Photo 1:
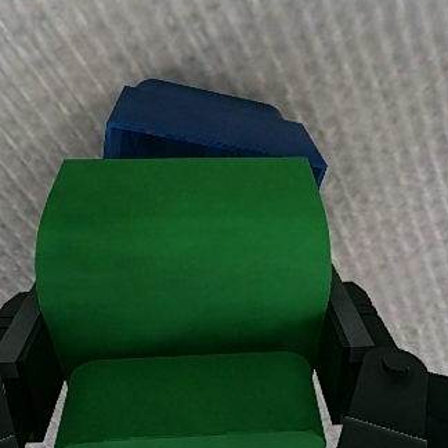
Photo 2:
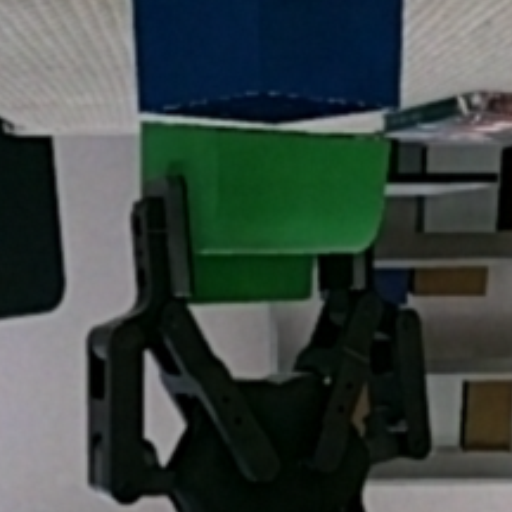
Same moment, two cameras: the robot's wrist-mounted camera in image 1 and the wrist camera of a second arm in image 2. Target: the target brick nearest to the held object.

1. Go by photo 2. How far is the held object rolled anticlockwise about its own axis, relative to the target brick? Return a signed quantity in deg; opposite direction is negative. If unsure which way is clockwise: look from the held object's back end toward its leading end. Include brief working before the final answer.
Across its leading end, its midline runs from (176, 124) to (339, 134)
Matched to the target brick, that would run from (187, 126) to (327, 133)
So it's rolled about 13° anticlockwise
Answer: 13
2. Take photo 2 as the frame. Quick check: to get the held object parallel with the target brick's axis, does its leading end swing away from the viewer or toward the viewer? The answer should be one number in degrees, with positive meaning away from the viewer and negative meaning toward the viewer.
7
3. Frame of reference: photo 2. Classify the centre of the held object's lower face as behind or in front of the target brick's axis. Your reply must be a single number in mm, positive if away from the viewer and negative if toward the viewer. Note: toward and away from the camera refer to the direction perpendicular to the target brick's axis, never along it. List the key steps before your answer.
Photo 2: leading end at (261, 130), target brick at (268, 111)
Photo 1: leading end at (192, 249), target brick at (200, 238)
Let g be the gap along the axis, d the offset away from photo 2's camera, and s the offset to the right in photo 2
s ≈ -2.3 mm
In photo 2 it looks 5.7 mm out along the axis: 0.99 g + 0.11 d = 5.7
In photo 1 it looks 3.2 mm out along the axis: 0.53 g + 0.74 d - 0.42 s = 3.2
Solving: g = 5.9 mm, d = -1.2 mm
Answer: -1.2
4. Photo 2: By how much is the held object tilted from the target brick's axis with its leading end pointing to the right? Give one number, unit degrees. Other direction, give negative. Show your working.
Leading end at (261, 130)
50 mm back along its center line: (254, 283)
If it were straight, that would be at (264, 285)
The difference has a component of 10.3 px to the left
At about 2.77 px/mm, that's 10.3 / 2.77 = 3.7 mm
Its back end leans asin(3.7 / 50) = 4° that way, so its leading end points to the right
Answer: 4
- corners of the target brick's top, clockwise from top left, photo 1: (107, 120), (327, 165), (270, 326), (87, 303)
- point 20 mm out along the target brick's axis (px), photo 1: (201, 277)
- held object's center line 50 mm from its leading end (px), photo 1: (190, 400)
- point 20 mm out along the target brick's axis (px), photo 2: (269, 176)
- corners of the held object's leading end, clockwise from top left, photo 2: (139, 120), (294, 130), (391, 140), (219, 129)
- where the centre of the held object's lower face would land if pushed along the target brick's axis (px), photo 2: (261, 110)
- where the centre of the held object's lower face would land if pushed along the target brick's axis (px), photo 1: (192, 239)
